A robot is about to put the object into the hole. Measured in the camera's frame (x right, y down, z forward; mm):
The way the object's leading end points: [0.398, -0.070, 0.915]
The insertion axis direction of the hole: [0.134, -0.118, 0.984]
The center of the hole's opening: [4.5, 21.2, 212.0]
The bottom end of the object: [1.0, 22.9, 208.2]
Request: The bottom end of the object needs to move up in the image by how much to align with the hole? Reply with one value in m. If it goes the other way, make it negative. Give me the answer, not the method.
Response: 0.001
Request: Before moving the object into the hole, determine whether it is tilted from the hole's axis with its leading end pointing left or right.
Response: right
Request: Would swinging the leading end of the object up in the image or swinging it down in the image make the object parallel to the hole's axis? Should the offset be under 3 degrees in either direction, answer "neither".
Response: neither
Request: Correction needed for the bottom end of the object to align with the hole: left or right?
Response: right
